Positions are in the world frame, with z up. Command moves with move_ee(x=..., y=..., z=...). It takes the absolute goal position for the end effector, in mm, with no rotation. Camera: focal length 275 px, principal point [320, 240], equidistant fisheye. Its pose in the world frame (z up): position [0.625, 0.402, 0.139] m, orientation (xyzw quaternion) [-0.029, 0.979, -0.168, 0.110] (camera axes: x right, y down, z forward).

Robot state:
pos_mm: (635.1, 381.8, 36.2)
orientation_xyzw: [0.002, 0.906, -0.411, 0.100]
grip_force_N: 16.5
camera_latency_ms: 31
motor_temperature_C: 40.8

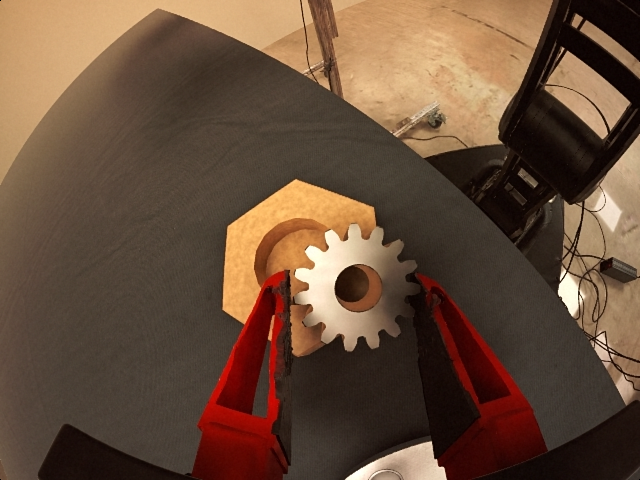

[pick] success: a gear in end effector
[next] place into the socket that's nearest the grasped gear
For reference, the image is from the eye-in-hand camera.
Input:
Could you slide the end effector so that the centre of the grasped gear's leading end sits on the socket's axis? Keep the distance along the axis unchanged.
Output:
move_ee(x=662.8, y=370.2, z=36.2)
